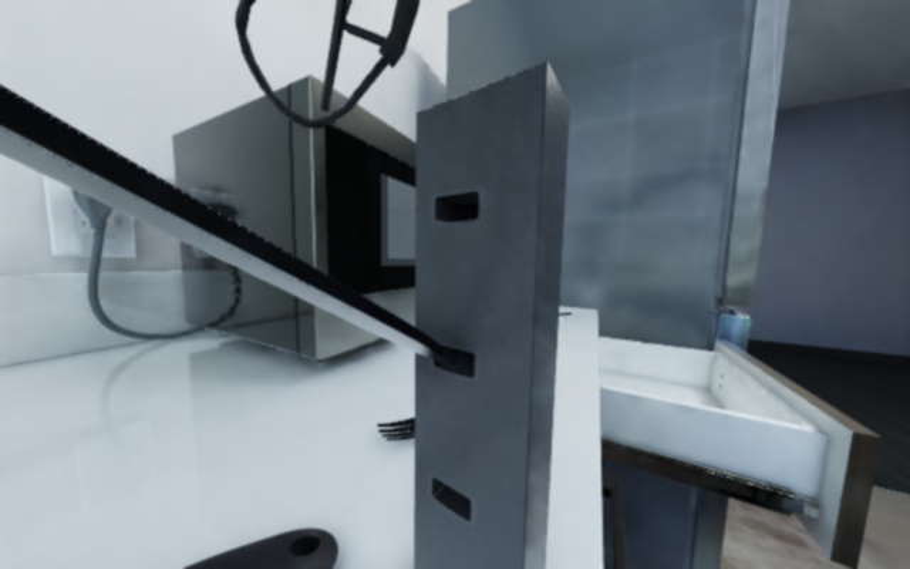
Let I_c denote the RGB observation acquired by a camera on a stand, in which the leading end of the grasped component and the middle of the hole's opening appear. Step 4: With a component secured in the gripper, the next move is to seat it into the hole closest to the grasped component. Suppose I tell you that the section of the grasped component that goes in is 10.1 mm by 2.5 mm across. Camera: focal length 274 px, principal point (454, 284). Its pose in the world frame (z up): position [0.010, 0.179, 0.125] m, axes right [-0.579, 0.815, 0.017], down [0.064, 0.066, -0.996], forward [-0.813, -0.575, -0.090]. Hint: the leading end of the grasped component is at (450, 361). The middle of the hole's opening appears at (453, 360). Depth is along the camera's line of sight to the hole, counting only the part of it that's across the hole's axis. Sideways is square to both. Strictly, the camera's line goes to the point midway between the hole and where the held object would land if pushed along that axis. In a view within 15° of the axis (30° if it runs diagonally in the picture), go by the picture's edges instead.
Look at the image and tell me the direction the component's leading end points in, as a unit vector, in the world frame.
[-0.85, -0.09, -0.51]
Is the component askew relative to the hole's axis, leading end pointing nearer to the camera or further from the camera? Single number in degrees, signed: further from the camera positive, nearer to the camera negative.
23
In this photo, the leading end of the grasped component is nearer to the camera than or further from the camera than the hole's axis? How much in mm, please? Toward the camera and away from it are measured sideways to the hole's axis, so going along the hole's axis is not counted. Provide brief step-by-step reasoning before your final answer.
Leading end at (450, 361), hole at (453, 360)
Gap along the axis ≈ 1.7 mm
Pushed straight in, it lands at (453, 359)
Its miss has a component of 0.7 px nearer to the camera
Scale that way ≈ 2.51 px/mm
Offset = 0.7 / 2.51 = 0.3 mm
So: Nearer, 0.3 mm
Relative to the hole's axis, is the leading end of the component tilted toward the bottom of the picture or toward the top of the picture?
Down
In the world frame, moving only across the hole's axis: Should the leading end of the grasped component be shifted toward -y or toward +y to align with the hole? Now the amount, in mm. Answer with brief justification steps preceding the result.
Move toward the bottom of the picture ≈ 0.2 mm, along [0.00, 0.55, -0.84]
Move further from the camera ≈ 0.3 mm, along [0.00, -0.84, -0.55]
y: 0.2 × 0.55 + 0.3 × -0.84 = -0.1 mm
So: -y, 0.1 mm
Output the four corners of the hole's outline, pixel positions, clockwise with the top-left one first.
(433, 343), (474, 353), (474, 379), (433, 367)
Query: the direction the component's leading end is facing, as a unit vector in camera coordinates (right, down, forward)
[0.41, 0.45, 0.79]
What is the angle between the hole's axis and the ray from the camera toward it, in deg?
40°
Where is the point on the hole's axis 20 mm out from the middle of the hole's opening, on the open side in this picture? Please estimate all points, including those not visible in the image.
(405, 384)
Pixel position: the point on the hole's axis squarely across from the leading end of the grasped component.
(449, 362)
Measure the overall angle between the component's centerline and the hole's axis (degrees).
31°
